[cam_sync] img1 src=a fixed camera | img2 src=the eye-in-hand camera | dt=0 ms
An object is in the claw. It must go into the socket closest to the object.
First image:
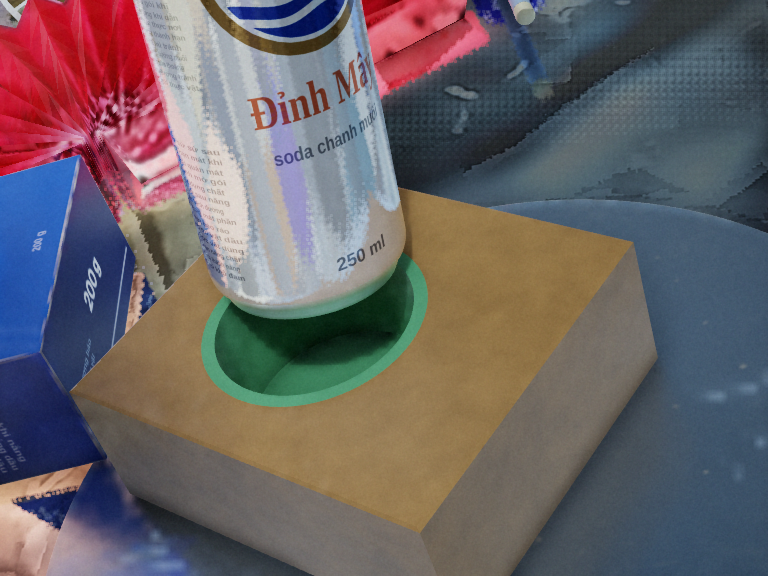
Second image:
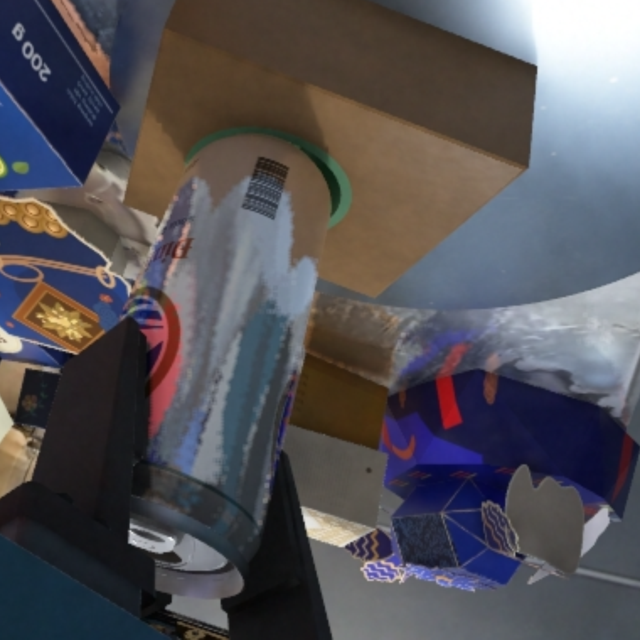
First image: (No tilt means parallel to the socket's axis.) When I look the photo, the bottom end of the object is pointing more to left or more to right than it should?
left

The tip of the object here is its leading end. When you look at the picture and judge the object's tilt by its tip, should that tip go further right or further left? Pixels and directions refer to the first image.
The tip should go further right.

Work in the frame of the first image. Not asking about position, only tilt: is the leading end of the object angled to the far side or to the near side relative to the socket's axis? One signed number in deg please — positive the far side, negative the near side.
-9

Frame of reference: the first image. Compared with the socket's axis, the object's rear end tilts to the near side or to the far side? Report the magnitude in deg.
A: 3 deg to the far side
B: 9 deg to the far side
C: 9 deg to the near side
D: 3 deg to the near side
B

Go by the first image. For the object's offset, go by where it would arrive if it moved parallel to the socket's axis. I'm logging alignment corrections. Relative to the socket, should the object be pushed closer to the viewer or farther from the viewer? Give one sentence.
It should be pushed closer to the viewer.

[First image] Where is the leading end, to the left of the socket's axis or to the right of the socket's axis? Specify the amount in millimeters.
right, 4.5 mm

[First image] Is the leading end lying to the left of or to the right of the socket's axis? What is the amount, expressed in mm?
right, 4.5 mm
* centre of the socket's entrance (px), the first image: (313, 318)
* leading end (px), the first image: (312, 273)
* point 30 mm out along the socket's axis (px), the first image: (277, 234)
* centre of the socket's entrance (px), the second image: (265, 187)
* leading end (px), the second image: (258, 186)
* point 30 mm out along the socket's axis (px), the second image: (245, 254)
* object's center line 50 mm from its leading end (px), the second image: (225, 289)
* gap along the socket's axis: 7.4 mm
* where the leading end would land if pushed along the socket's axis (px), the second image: (263, 170)
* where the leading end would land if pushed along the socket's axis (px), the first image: (321, 293)
